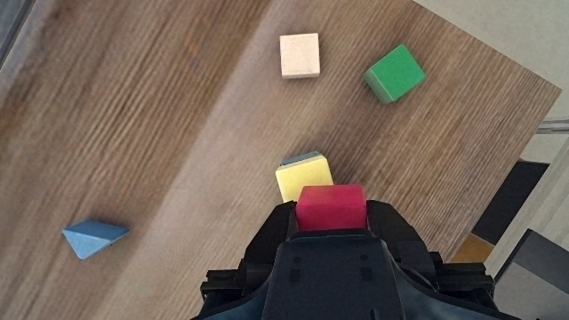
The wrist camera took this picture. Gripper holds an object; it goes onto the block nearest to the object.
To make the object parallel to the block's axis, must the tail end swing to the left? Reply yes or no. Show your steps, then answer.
Leading end at (333, 211)
10 mm back along its center line: (333, 219)
If it were straight, that would be at (336, 216)
The difference has a component of 2.3 px to the left
At about 2.06 px/mm, that's 2.3 / 2.06 = 1.1 mm
Its tail end leans asin(1.1 / 10) = 6° that way, so its leading end points to the right
=> No

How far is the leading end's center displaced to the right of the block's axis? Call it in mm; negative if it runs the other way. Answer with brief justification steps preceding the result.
Leading end at (333, 211), block at (314, 215)
Gap along the axis ≈ 11.4 mm
Pushed straight on, it lands at (331, 206)
Its miss has a component of 16.6 px to the right
Scale that way ≈ 1.81 px/mm
Offset = 16.6 / 1.81 = 9.2 mm
=> 9.2

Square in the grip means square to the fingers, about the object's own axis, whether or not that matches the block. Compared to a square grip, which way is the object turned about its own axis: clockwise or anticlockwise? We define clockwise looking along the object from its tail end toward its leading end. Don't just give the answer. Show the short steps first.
Across its leading end, its midline runs from (304, 212) to (364, 210)
Square in the fingers, that would run from (304, 213) to (364, 209)
So it's rolled about 2° clockwise
=> Clockwise

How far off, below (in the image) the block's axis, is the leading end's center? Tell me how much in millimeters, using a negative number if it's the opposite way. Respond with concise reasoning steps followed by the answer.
Leading end at (333, 211), block at (314, 215)
Gap along the axis ≈ 11.4 mm
Pushed straight on, it lands at (331, 206)
Its miss has a component of 8.9 px toward the top of the picture
Scale that way ≈ 1.78 px/mm
Offset = 8.9 / 1.78 = 5.0 mm
=> -5.0

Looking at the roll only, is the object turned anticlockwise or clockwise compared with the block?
Clockwise

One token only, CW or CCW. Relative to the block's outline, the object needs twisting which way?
CCW

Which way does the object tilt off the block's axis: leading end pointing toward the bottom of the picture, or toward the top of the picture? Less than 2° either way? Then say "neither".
Up

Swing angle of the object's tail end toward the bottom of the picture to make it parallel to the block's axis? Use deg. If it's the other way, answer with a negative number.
-10

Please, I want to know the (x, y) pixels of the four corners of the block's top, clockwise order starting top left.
(275, 171), (325, 157), (353, 259), (304, 272)

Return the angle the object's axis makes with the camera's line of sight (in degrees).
22°

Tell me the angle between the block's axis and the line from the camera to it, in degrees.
14°

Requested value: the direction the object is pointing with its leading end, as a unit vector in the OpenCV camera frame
[0.15, -0.24, 0.96]

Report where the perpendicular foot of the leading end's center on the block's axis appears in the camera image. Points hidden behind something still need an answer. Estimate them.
(315, 220)
